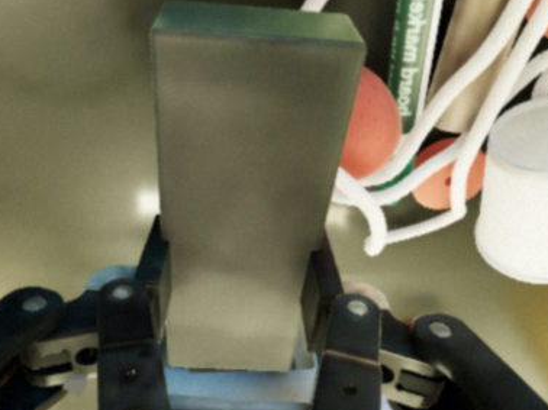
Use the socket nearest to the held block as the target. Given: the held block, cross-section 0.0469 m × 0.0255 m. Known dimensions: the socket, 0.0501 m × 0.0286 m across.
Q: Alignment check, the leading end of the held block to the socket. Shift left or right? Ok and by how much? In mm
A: 7 mm right

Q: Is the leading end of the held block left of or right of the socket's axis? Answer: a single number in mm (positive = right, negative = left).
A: -7

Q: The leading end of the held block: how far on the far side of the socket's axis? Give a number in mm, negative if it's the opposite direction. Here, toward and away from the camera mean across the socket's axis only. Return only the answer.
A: -4

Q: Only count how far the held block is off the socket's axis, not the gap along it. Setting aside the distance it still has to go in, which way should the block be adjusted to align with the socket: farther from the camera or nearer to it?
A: Farther

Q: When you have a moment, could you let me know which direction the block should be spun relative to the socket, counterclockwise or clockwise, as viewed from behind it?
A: Counterclockwise

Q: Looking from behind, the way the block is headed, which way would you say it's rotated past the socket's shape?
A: Clockwise.

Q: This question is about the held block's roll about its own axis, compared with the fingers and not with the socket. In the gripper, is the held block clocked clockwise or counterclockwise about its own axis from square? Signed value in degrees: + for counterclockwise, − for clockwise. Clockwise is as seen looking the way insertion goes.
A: 1

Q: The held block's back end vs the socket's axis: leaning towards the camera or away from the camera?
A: Away

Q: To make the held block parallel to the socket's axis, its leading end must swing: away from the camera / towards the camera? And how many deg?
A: 4° away

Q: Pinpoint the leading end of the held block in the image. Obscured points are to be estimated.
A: (230, 343)

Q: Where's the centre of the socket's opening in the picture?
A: (249, 339)

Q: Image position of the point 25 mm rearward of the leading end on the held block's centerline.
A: (234, 301)

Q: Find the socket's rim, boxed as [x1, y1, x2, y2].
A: [187, 310, 315, 373]

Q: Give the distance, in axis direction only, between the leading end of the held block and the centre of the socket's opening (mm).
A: 1

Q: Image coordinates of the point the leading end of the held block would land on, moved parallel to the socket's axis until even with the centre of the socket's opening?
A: (230, 345)

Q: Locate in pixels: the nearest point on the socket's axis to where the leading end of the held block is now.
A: (249, 337)
